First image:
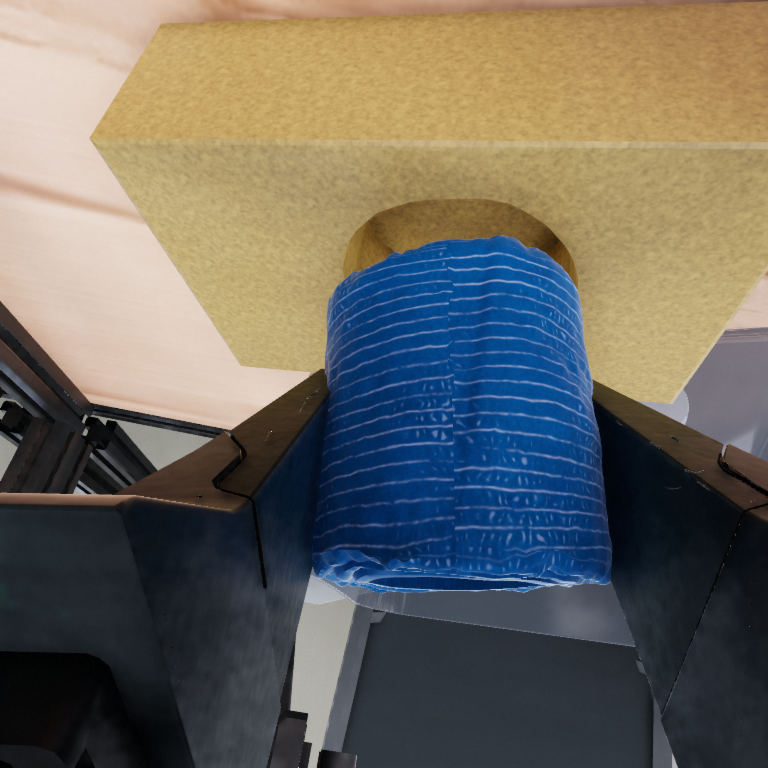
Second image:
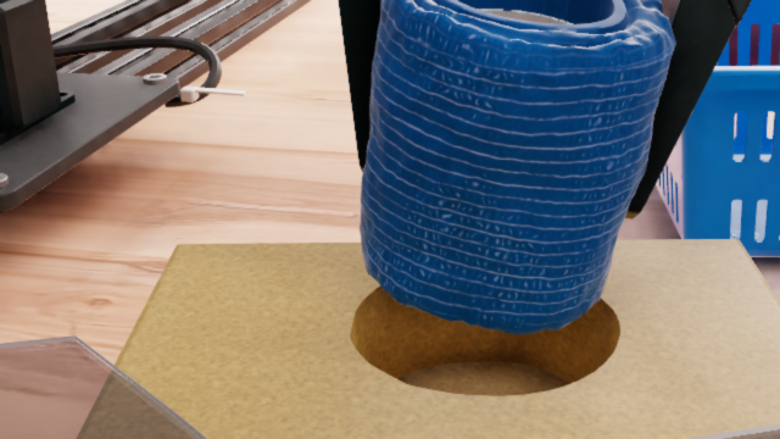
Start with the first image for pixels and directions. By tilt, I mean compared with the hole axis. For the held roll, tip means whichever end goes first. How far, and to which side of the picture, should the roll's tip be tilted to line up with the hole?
8° to the right
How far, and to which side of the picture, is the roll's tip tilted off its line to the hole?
8° to the left
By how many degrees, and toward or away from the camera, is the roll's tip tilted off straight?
6 degrees, toward the camera.
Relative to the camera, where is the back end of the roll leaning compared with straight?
Away from the camera
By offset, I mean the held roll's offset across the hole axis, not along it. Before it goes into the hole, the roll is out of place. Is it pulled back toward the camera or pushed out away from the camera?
Pulled back
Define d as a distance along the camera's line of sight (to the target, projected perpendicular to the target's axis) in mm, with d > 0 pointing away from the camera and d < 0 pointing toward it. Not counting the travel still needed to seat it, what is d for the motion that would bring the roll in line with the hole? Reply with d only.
6.1
